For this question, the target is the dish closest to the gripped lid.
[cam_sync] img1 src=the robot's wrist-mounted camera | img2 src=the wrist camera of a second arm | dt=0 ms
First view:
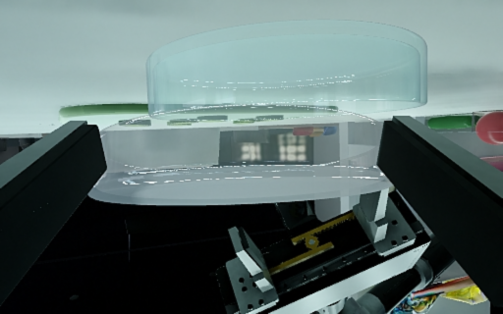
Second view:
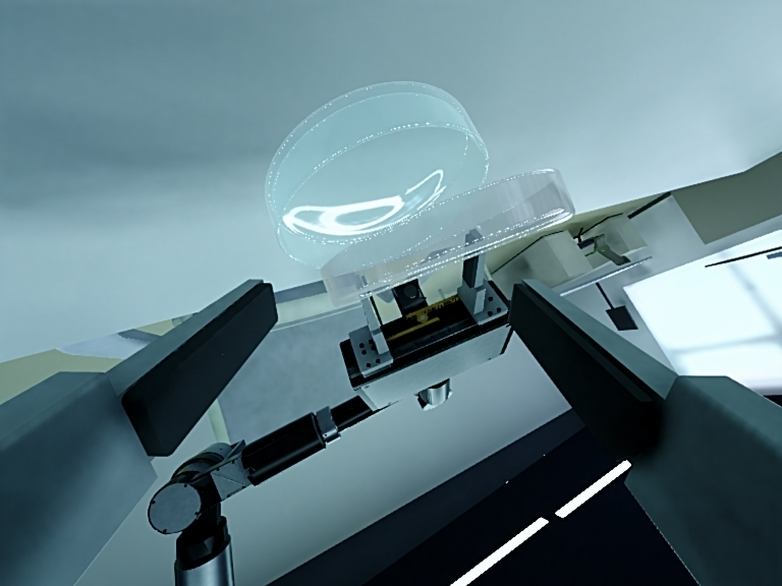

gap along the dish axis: 13.9 mm
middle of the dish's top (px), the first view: [282, 113]
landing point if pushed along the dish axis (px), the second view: [419, 207]
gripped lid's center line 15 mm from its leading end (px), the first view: [243, 191]
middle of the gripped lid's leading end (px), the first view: [242, 152]
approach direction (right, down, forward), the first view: [-0.04, -1.00, -0.07]
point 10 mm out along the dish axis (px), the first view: [283, 140]
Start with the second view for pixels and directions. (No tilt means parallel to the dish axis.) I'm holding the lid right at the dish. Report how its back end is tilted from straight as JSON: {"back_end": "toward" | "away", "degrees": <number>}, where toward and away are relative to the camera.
{"back_end": "away", "degrees": 15}
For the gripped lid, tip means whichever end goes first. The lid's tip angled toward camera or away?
toward
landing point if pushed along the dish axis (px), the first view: [240, 115]
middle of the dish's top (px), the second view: [387, 218]
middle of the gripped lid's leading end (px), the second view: [431, 232]
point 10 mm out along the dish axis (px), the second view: [395, 236]
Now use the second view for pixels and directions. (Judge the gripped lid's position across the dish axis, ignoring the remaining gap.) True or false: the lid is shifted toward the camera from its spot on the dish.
False
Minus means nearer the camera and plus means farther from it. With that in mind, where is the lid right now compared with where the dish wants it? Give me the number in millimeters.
+4.4 mm
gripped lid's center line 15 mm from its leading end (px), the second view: [443, 263]
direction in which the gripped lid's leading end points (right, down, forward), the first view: [-0.04, -0.98, 0.19]
